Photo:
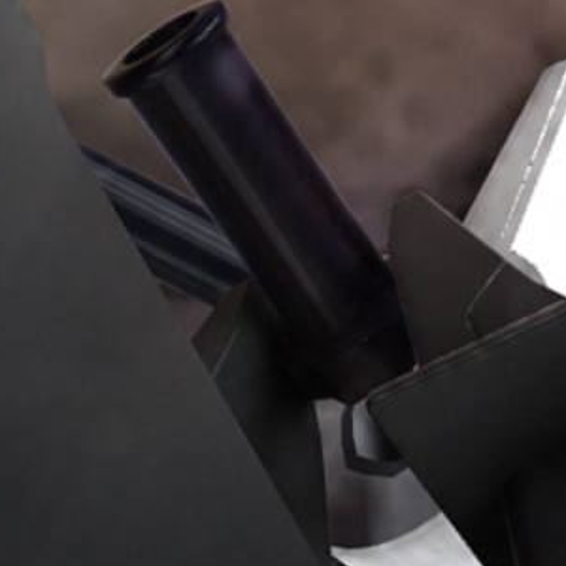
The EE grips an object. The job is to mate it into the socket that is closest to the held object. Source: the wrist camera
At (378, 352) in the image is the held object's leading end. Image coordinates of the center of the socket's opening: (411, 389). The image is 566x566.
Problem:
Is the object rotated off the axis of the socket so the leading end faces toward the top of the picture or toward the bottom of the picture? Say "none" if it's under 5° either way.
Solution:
down

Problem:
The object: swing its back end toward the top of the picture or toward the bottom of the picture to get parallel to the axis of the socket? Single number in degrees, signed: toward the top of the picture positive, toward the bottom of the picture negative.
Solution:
-14.4

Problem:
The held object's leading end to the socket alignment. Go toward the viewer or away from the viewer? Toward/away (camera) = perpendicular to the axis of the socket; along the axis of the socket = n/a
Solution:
away

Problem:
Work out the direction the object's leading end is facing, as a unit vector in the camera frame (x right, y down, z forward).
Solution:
[0.54, 0.78, 0.31]

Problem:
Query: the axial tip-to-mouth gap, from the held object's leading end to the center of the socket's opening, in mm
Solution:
10

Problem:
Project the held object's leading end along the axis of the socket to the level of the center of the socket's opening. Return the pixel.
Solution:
(433, 397)

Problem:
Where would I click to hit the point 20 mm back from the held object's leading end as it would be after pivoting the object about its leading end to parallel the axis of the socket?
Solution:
(257, 254)
